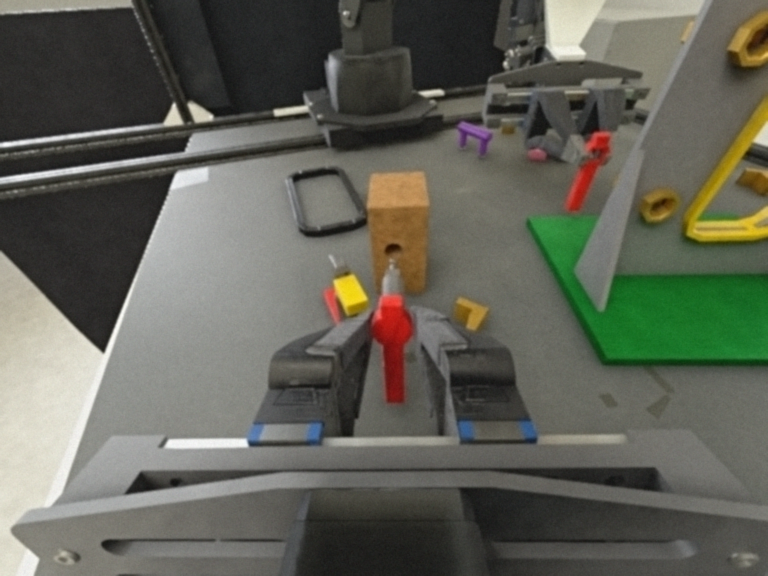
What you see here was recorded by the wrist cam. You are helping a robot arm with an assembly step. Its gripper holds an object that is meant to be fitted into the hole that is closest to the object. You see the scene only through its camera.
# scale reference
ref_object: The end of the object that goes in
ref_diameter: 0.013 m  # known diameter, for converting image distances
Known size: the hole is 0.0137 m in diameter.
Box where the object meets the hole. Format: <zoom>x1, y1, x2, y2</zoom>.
<zoom>360, 230, 460, 330</zoom>
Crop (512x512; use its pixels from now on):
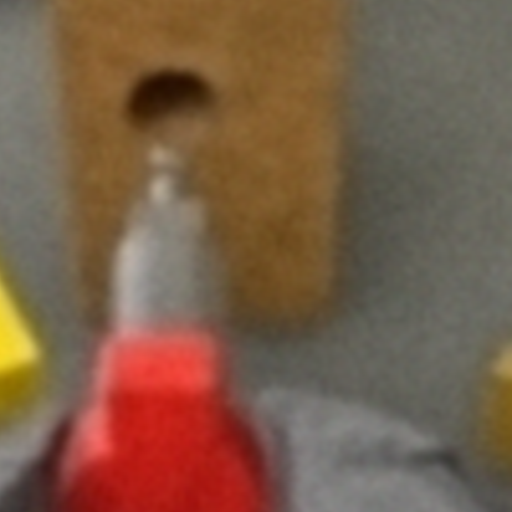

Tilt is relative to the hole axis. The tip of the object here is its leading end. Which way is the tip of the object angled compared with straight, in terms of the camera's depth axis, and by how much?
Away from the camera, 12.2°

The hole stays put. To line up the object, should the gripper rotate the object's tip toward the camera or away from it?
Rotate the tip 12.2° toward the camera.

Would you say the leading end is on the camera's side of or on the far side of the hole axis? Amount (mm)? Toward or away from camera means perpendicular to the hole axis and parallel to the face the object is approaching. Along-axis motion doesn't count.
camera's side, 2.0 mm

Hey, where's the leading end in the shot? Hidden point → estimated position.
(169, 173)

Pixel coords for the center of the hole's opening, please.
(173, 108)

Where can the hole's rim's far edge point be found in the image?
(172, 146)

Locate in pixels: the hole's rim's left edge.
(124, 108)

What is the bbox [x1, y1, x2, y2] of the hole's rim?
[125, 69, 221, 146]

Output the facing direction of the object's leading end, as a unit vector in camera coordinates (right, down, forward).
[0.03, -0.52, 0.85]

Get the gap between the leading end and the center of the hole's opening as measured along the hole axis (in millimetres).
17.2 mm

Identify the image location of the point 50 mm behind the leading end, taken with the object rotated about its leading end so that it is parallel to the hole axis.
(168, 454)

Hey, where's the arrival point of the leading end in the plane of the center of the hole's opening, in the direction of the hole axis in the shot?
(169, 96)

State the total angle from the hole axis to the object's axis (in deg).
12.2°
